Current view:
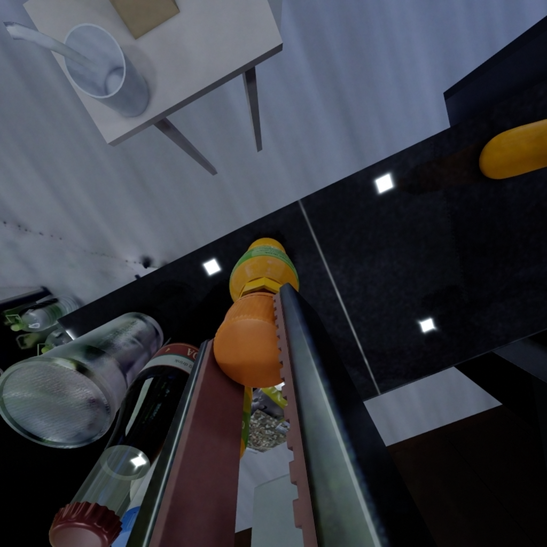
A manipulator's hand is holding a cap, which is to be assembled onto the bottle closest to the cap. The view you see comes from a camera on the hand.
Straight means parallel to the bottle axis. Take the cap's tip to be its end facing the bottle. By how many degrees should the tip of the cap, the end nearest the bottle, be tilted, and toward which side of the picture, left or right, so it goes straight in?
8° to the left
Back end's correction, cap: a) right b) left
a
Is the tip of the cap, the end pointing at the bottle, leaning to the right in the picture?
Yes
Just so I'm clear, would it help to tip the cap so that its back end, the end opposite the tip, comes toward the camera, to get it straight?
Yes
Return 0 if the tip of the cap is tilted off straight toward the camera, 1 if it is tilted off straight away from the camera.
0
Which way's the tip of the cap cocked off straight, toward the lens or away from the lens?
Toward
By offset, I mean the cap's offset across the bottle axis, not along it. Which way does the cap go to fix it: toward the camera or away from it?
Toward the camera, 1.8 mm.
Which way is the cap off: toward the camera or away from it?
Away from the camera, 1.8 mm.
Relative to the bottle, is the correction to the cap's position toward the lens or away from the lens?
Toward the lens
